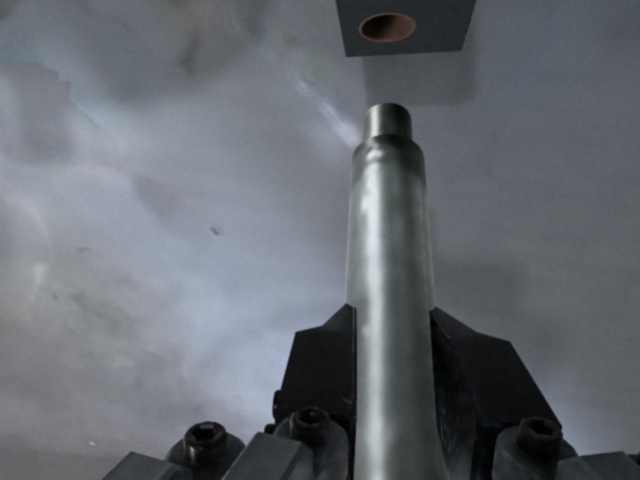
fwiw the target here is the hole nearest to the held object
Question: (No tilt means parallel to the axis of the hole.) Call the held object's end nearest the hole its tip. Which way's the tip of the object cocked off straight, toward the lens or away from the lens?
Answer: Away
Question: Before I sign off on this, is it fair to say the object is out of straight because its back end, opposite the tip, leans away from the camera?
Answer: No
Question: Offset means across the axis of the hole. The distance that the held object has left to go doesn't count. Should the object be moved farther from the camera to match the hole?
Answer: No
